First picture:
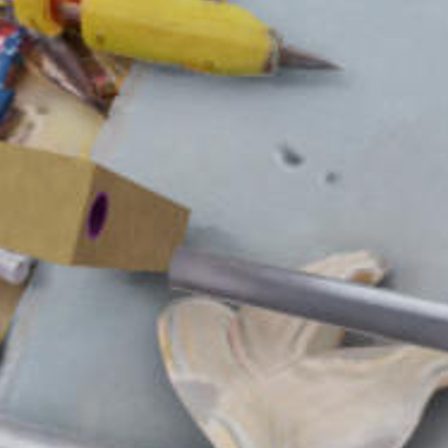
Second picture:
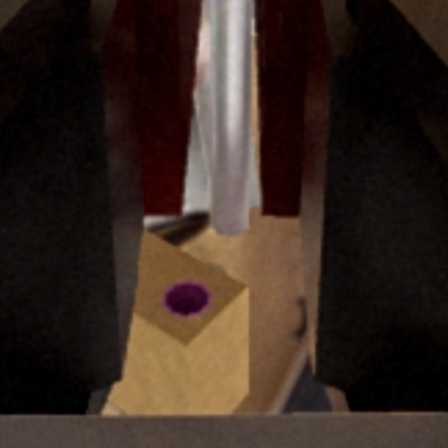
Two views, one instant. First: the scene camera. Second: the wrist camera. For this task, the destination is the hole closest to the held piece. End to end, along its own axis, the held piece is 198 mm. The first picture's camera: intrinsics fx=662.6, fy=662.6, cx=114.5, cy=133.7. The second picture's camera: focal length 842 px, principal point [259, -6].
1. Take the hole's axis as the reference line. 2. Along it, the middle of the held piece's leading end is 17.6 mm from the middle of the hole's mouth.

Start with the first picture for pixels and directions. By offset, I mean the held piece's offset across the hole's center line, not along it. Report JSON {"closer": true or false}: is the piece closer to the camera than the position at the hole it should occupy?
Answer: {"closer": true}
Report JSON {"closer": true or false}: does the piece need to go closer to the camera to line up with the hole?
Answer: {"closer": false}
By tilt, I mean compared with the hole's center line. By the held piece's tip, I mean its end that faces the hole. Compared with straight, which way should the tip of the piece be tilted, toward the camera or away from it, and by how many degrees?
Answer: Toward the camera, 3°
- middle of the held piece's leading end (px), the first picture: [174, 266]
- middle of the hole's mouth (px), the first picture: [98, 215]
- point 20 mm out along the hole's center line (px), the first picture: [203, 241]
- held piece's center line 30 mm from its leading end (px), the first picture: [368, 309]
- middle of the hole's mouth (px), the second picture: [186, 298]
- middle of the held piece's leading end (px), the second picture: [230, 224]
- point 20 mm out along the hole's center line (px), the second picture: [183, 214]
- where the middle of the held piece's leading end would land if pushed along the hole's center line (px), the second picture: [230, 297]
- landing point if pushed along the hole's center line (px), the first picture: [78, 241]
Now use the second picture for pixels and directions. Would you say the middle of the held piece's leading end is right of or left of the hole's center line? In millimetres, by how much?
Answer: right, 8.3 mm
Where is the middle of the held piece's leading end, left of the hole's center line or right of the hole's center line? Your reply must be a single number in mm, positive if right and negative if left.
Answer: +8.3
